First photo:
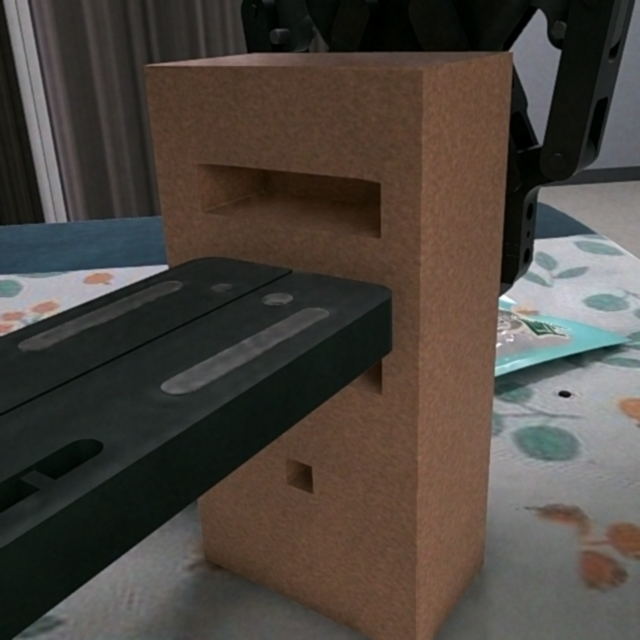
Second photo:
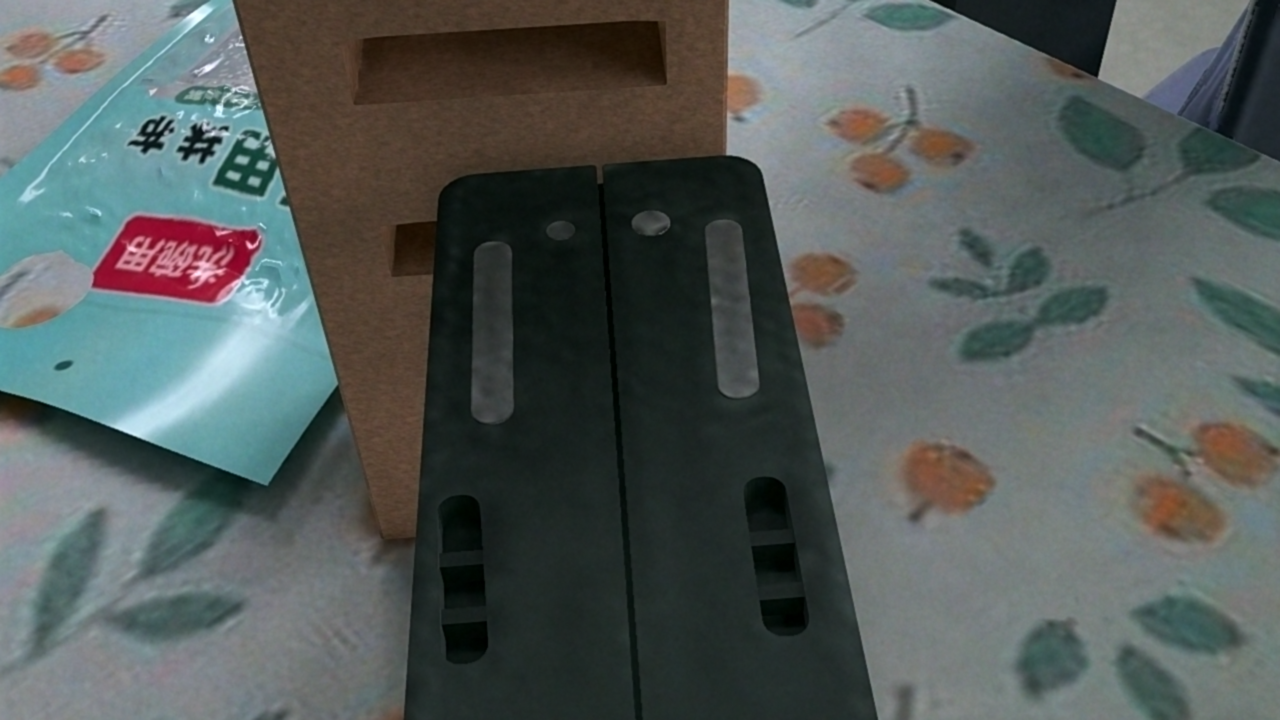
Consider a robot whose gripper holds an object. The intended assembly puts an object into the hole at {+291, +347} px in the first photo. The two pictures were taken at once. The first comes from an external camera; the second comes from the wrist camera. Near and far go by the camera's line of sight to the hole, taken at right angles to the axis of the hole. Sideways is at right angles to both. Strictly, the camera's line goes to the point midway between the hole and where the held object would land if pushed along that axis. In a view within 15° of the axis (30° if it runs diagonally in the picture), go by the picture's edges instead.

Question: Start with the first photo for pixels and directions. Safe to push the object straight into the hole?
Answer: Not yet. Shift the object 11.6 mm down in the image and 27.9 mm farther from the camera. Then push it straight in.
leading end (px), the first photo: (297, 295)
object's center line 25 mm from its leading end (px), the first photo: (232, 330)
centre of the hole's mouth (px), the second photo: (528, 241)
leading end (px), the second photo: (601, 192)
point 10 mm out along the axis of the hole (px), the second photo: (528, 272)
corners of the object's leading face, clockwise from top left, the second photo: (454, 175), (743, 153), (742, 209), (463, 230)
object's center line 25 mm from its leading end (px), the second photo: (607, 278)
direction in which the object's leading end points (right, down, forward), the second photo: [-0.07, -0.71, 0.70]
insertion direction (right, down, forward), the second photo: [-0.07, -0.71, 0.71]
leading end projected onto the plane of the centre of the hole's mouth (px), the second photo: (597, 140)
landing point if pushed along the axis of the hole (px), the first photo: (335, 275)
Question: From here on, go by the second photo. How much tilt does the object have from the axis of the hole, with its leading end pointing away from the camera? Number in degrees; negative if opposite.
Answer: -0.1
